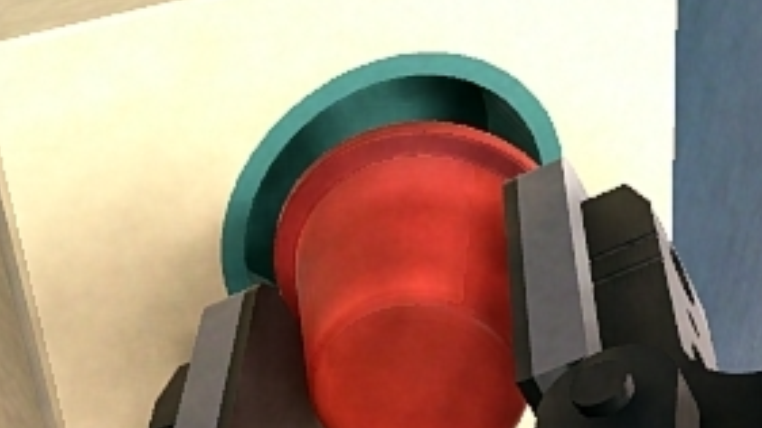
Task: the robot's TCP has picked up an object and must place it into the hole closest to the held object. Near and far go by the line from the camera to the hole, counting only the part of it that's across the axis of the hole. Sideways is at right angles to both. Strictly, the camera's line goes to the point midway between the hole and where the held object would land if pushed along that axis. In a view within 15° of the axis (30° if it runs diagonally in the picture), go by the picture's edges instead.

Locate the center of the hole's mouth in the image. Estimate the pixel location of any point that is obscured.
(399, 222)
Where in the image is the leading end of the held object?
(425, 253)
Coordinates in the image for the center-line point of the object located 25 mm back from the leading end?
(419, 385)
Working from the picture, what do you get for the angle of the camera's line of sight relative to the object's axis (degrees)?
32 degrees
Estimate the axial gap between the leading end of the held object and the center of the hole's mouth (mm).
8.2 mm
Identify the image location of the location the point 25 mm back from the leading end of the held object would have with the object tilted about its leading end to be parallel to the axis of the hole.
(523, 377)
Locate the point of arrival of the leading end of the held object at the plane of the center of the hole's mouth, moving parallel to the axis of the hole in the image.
(397, 218)
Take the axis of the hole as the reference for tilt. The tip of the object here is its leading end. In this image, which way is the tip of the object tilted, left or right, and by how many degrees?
Right, 20 degrees
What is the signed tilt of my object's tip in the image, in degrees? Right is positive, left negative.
20°
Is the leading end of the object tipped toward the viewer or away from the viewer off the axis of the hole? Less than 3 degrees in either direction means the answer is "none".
Away
